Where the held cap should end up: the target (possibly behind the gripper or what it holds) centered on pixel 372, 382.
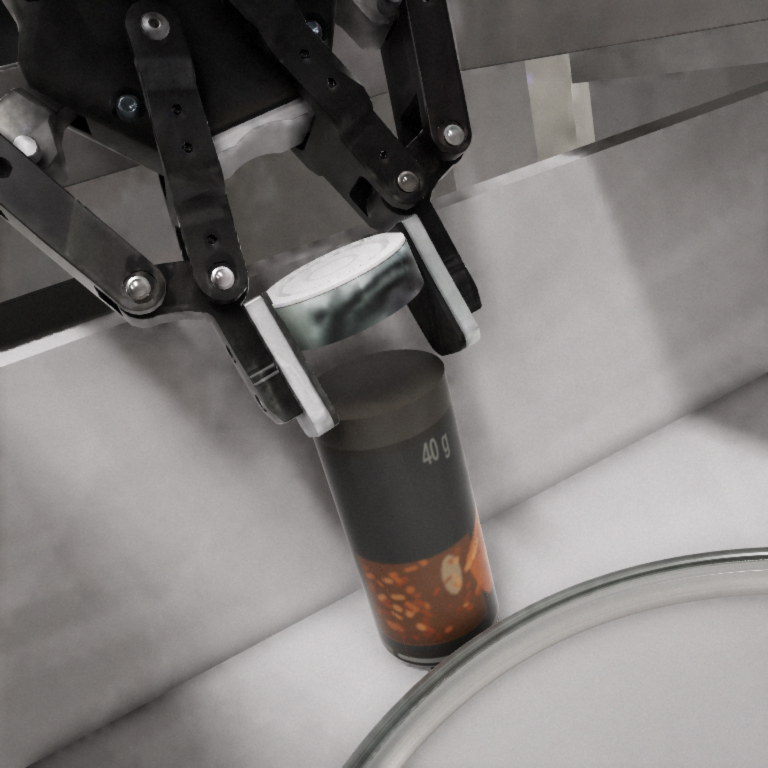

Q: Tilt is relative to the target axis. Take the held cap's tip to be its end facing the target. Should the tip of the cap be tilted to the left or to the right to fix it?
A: The tip should be tilted to the left.
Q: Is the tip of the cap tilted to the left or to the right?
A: The tip is tilted to the right.
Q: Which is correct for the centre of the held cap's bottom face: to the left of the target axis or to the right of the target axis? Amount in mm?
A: 0.1 mm left
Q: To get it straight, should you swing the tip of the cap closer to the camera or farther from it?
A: farther
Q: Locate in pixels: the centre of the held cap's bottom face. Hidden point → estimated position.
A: [352, 311]
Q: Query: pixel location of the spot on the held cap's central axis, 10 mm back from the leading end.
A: [336, 277]
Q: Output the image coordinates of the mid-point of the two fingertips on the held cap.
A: [396, 392]
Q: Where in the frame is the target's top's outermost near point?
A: [381, 414]
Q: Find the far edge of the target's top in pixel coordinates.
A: [364, 355]
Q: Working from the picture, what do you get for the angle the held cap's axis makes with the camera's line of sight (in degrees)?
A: 75
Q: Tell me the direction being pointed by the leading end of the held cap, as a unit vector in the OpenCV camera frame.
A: [0.40, 0.84, 0.36]
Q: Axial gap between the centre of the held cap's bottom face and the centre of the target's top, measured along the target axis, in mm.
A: 21.1 mm
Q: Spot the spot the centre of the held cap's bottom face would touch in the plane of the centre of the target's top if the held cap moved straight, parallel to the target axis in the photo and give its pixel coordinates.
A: [372, 382]
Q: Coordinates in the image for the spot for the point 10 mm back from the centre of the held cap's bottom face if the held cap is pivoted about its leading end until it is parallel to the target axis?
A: [342, 275]
